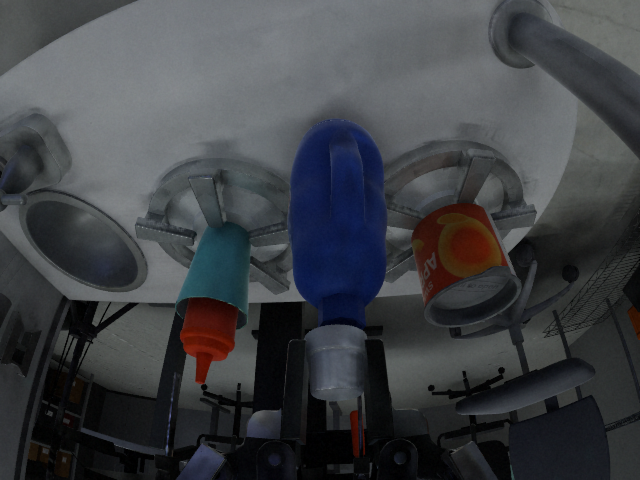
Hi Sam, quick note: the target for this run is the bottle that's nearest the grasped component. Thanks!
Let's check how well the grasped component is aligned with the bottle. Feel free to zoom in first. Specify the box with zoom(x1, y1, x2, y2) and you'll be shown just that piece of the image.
zoom(240, 250, 400, 410)
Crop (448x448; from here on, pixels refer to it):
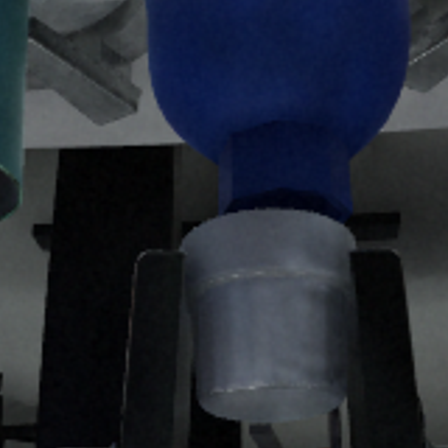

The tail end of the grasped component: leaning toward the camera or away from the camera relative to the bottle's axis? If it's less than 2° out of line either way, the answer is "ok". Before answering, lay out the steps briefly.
If it were straight, the grasped component would be seen about 67° from end-on
It's seen about 64° from end-on
Its tail end leans 67 - 64 = 3° toward the camera, so its leading end points away from the camera
Answer: toward

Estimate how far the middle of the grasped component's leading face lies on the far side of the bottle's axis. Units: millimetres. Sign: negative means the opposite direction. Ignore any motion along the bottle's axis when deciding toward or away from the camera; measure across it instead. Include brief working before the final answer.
Leading end at x=267, y=247, bottle at x=285, y=218
Gap along the axis ≈ 5.6 mm
Pushed straight on, it lands at x=266, y=211
Its miss has a component of 7.6 px toward the camera
Scale that way ≈ 2.87 px/mm
Offset = 7.6 / 2.87 = 2.6 mm
Answer: -2.6

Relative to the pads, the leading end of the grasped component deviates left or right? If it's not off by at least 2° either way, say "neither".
neither

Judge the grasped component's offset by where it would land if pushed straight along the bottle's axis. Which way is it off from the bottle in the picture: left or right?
Left
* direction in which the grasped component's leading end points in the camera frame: [0.00, -0.73, 0.69]
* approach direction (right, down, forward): [0.00, -0.76, 0.65]
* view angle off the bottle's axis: 65°
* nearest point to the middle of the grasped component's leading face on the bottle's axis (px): x=287, y=253
